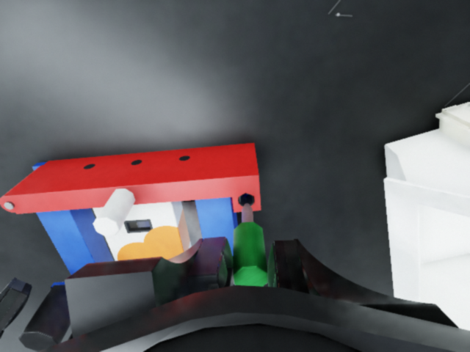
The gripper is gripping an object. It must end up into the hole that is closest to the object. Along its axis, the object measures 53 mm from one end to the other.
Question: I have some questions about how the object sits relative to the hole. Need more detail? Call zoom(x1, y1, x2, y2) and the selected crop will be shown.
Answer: zoom(210, 160, 310, 260)
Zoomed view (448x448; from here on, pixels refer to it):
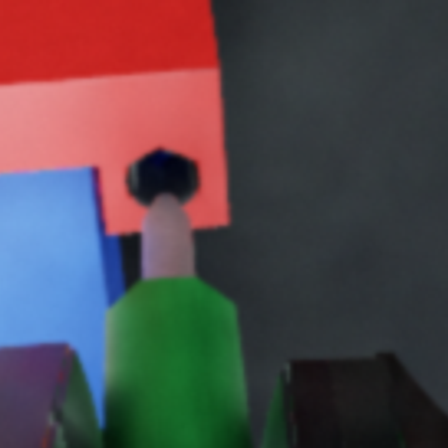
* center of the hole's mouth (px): x=162, y=181
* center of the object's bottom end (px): x=165, y=202
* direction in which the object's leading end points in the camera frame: [0.01, -0.47, 0.88]
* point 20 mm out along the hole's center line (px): x=168, y=285
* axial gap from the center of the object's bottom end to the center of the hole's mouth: 2.0 mm
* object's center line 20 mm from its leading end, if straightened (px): x=171, y=308
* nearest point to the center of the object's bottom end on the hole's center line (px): x=163, y=191
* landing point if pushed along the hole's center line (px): x=164, y=192
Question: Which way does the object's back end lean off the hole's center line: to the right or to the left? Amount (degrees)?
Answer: 0 degrees
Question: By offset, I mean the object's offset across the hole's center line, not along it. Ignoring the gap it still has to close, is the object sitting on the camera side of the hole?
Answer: No
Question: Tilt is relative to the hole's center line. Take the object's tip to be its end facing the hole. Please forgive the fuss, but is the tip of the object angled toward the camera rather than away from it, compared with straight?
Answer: No
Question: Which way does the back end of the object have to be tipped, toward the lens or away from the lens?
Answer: Away from the lens
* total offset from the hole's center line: 1.7 mm
